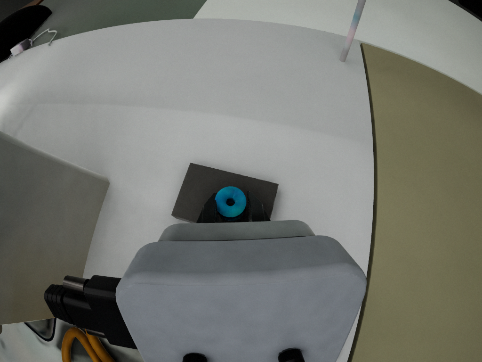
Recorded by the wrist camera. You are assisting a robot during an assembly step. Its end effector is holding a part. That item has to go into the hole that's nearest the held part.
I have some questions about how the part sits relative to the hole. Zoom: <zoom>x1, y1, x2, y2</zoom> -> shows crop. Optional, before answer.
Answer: <zoom>190, 160, 290, 260</zoom>
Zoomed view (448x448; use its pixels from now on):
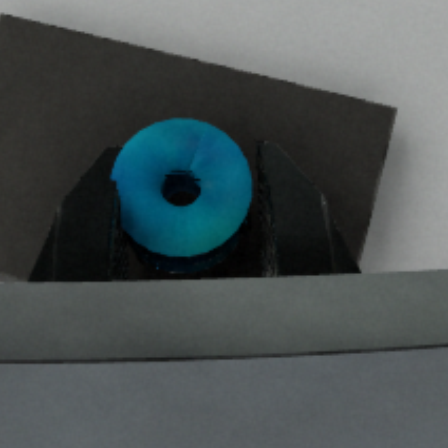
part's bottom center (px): (183, 209)
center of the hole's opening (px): (188, 222)
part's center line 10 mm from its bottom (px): (181, 195)
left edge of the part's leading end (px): (118, 209)
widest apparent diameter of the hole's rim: 127 px
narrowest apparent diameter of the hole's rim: 122 px
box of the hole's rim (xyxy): [125, 162, 252, 284]
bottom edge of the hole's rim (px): (188, 285)
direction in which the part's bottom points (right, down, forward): [-0.02, 0.31, 0.95]
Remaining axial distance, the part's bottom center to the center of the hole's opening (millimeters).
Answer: Hard to tell from nearly end-on: about 0 to 12 mm. A look from the side would help.
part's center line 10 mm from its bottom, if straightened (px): (177, 193)
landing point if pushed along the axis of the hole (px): (188, 223)
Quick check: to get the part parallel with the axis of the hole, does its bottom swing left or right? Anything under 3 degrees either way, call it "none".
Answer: right
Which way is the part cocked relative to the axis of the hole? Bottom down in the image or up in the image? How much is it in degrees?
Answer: 2 degrees up
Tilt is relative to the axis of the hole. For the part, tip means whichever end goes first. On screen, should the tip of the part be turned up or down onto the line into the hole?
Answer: down
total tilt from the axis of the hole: 5 degrees
